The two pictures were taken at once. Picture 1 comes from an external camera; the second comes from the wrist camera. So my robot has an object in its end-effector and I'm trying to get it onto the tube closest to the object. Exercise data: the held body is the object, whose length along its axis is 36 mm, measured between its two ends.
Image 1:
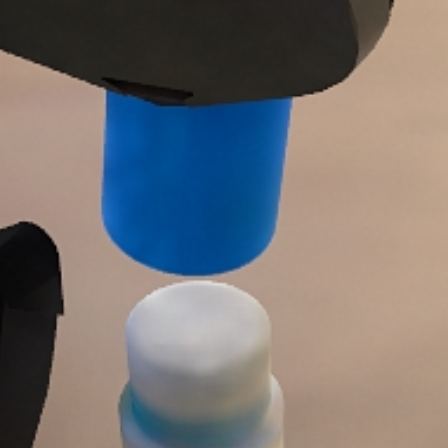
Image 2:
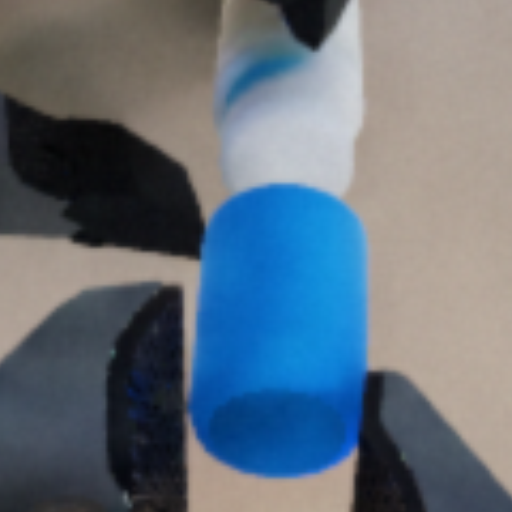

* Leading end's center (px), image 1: [189, 216]
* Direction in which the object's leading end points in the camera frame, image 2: [0.06, -0.74, 0.67]
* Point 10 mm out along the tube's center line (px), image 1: [195, 274]
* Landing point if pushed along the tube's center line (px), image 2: [287, 166]
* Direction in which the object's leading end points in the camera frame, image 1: [-0.18, 0.68, 0.71]
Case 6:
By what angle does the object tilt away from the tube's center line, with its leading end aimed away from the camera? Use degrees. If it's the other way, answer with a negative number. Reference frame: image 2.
-6
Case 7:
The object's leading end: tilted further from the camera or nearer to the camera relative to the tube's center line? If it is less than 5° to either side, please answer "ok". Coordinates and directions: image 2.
Nearer
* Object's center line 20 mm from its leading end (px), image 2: [280, 343]
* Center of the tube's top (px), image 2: [286, 169]
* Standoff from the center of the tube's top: 20.9 mm
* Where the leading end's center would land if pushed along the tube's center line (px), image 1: [194, 322]
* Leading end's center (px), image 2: [285, 244]
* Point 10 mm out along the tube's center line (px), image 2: [285, 205]
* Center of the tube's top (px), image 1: [197, 324]
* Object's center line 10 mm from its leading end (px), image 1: [194, 162]
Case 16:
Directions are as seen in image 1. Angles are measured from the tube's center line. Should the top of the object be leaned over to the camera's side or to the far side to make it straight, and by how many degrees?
To the far side, 3 degrees.
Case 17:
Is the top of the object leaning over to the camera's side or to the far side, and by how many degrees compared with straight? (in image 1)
To the camera's side, 3 degrees.
